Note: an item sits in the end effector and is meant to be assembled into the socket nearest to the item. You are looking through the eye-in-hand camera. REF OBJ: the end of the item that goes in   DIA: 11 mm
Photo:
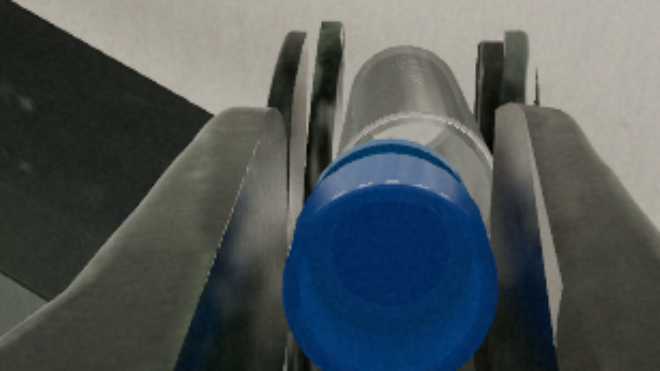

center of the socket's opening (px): [415, 198]
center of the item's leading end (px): [390, 212]
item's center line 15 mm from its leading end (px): [390, 281]
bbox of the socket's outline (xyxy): [334, 116, 497, 279]
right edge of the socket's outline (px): [498, 197]
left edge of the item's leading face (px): [308, 213]
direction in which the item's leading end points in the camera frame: [-0.05, -0.13, 0.99]

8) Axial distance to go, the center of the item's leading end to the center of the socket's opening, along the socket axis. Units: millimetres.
Unclear when looking along the axis: about 1 to 17 mm. A side view would settle it.
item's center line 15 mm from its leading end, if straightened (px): [390, 249]
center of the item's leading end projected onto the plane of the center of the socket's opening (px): [389, 202]

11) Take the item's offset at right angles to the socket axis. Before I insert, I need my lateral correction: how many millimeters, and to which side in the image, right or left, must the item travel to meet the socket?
1.8 mm, right

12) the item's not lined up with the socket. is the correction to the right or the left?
to the right

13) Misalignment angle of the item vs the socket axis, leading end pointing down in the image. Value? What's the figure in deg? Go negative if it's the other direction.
-8

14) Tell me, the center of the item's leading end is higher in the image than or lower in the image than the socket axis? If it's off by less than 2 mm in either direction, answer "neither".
neither

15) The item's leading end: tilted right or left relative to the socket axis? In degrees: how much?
0 degrees
